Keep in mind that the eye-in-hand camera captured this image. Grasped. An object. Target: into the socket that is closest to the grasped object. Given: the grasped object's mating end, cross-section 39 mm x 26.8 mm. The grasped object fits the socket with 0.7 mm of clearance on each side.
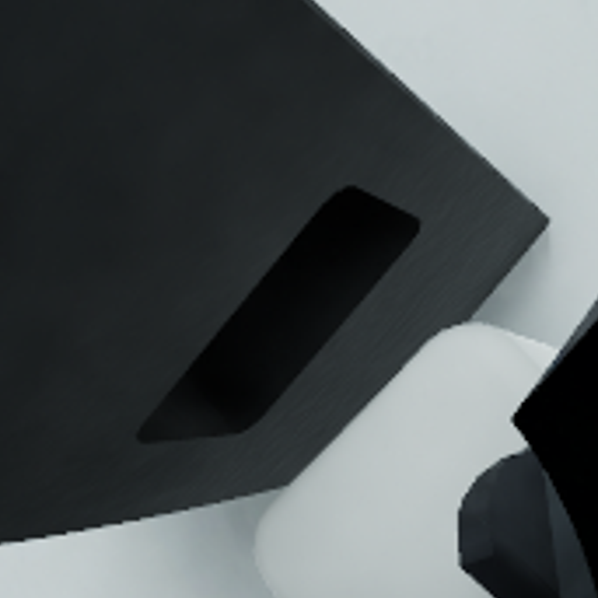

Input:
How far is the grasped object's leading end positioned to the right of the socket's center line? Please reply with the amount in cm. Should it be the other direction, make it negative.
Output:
+0.07

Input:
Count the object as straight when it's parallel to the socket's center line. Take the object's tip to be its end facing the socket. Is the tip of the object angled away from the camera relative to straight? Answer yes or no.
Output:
yes

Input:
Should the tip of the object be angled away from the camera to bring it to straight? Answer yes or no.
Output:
no

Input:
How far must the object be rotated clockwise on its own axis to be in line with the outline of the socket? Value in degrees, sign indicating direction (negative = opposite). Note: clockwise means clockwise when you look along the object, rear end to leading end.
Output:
+1

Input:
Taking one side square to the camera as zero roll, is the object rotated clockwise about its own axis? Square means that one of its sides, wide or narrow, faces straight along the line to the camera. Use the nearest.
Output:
no

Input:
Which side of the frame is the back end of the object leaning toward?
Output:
Left

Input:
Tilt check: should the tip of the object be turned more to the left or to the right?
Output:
left

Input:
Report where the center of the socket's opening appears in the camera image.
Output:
[287, 328]

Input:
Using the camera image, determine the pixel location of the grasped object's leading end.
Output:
[395, 431]

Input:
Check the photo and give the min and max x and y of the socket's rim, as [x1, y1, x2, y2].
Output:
[125, 180, 427, 444]

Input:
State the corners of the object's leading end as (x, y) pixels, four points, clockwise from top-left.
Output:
[446, 309], [532, 341], [358, 516], [238, 525]

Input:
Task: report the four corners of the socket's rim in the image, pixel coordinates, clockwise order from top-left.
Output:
[342, 180], [427, 223], [248, 433], [125, 444]

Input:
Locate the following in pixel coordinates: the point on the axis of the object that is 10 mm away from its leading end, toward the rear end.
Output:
[448, 494]

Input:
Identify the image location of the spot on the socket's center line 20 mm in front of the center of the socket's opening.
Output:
[399, 443]

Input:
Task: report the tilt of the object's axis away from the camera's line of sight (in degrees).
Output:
70

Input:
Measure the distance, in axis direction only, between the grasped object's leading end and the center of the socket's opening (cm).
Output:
1.85

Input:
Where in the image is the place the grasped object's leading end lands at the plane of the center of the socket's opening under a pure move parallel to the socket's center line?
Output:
[292, 326]

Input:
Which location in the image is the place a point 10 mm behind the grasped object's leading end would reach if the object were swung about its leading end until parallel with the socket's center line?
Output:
[456, 489]
